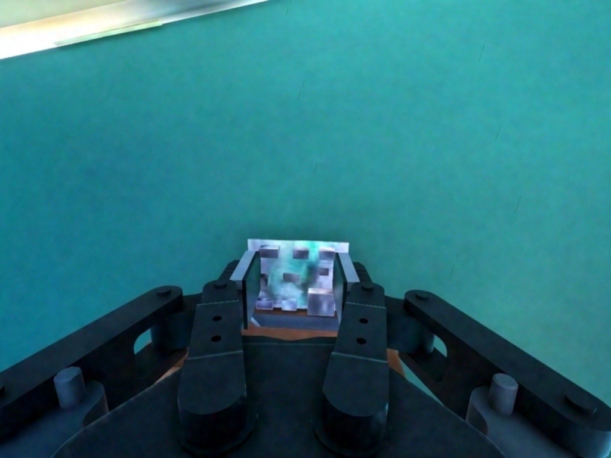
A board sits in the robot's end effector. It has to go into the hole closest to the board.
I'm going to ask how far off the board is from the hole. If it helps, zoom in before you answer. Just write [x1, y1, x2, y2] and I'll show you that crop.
[120, 190, 330, 400]
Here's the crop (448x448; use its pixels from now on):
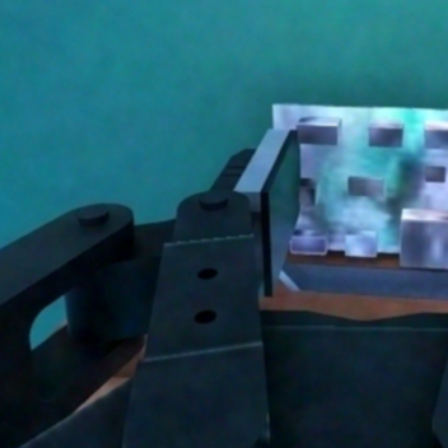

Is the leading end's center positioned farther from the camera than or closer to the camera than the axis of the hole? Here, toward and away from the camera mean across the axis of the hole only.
Farther

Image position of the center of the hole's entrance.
(391, 282)

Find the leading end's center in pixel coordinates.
(376, 258)

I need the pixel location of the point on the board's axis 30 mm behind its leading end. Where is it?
(378, 145)

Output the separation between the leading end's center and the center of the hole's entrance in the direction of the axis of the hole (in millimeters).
2 mm

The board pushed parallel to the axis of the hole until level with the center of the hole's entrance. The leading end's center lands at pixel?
(376, 265)

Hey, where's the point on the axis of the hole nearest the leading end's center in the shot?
(391, 275)
